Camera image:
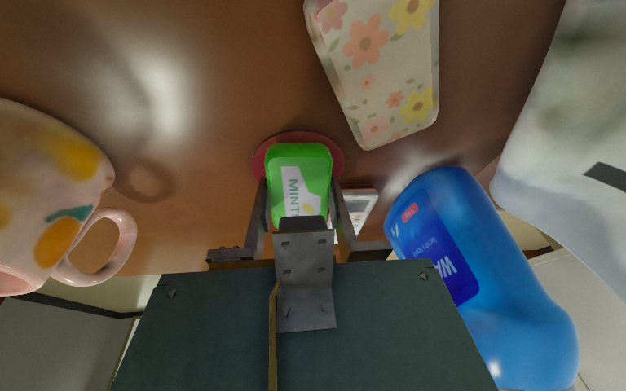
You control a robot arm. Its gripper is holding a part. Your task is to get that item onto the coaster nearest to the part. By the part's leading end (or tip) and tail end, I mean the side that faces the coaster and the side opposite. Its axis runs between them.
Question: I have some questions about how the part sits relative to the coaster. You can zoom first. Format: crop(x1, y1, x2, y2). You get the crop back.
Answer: crop(210, 80, 400, 270)
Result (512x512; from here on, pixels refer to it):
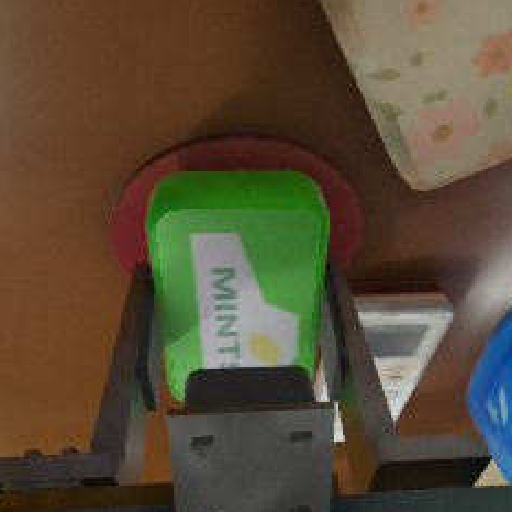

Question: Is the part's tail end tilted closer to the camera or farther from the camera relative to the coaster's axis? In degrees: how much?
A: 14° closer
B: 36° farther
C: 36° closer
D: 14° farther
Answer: A

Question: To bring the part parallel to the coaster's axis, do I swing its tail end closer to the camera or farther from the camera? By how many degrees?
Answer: 14° farther

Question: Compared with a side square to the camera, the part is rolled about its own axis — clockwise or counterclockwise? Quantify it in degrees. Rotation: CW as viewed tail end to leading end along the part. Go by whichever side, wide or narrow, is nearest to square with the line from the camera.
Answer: 2° clockwise

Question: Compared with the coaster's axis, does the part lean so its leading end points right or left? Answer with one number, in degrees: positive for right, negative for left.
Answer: 0
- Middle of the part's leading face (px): [238, 281]
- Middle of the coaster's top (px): [239, 245]
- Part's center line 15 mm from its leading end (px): [240, 308]
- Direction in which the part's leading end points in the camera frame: [-0.09, -0.64, 0.77]
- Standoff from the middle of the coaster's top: 0.0178 m
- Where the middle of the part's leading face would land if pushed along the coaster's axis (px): [235, 244]
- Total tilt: 14°
